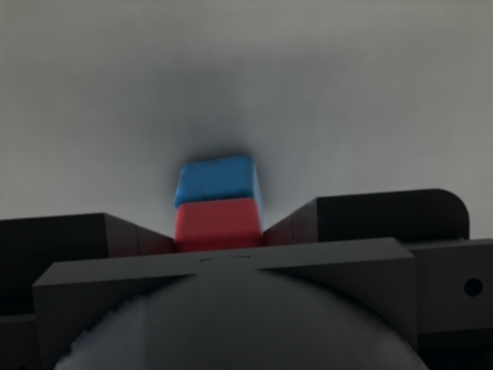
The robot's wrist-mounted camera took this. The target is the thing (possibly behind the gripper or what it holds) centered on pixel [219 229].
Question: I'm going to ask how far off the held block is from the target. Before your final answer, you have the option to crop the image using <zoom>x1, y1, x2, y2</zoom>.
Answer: <zoom>110, 130, 300, 320</zoom>
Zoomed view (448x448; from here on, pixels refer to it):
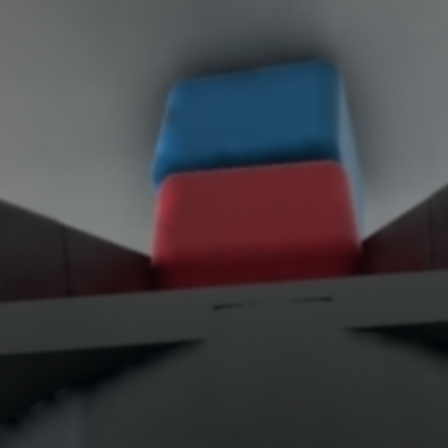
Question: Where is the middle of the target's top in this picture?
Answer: [258, 235]
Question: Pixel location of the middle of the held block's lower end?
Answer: [260, 248]
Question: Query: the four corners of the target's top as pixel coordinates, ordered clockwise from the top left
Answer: [149, 174], [332, 148], [362, 292], [190, 315]
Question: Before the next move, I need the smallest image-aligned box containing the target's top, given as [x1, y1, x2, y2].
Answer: [149, 148, 362, 315]
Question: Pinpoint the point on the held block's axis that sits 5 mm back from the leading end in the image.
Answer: [261, 266]
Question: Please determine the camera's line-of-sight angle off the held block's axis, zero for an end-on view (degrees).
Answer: 28°
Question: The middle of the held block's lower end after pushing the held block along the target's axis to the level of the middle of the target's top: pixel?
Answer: [262, 225]
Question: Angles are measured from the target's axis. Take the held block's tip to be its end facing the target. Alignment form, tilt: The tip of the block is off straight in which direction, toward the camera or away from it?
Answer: The tip is off straight by 8° away from the camera.
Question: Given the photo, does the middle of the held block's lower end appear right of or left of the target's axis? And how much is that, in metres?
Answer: right, 0.0004 m
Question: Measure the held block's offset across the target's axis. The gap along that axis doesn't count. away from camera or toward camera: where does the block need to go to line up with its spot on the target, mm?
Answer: away from camera, 1.8 mm
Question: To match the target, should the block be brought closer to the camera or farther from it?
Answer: Farther
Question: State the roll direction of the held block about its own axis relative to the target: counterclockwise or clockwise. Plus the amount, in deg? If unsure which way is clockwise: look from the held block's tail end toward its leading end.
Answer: clockwise, 7°
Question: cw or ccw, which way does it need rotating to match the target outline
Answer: ccw
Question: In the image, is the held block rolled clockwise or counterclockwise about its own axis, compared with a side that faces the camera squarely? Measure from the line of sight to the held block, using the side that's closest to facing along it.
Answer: counterclockwise
